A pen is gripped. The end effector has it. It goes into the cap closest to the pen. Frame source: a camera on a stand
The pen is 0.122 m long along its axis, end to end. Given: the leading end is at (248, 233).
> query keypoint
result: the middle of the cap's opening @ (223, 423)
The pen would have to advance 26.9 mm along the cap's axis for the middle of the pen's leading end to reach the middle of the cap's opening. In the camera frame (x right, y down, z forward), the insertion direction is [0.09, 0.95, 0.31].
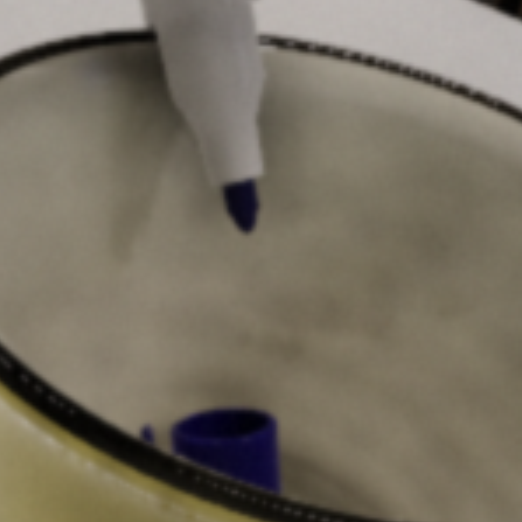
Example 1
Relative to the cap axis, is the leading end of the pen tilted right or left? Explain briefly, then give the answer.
Leading end at (248, 233)
20 mm back along its center line: (217, 83)
If it were straight, that would be at (236, 79)
The difference has a component of 19.7 px left
At about 7.67 px/mm, that's 19.7 / 7.67 = 2.6 mm
Its back end leans asin(2.6 / 20) = 7° that way, so its leading end points right
Final answer: Right
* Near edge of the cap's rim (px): (223, 438)
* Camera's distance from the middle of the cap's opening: 14.5 cm
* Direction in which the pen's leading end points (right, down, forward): [0.22, 0.92, 0.33]
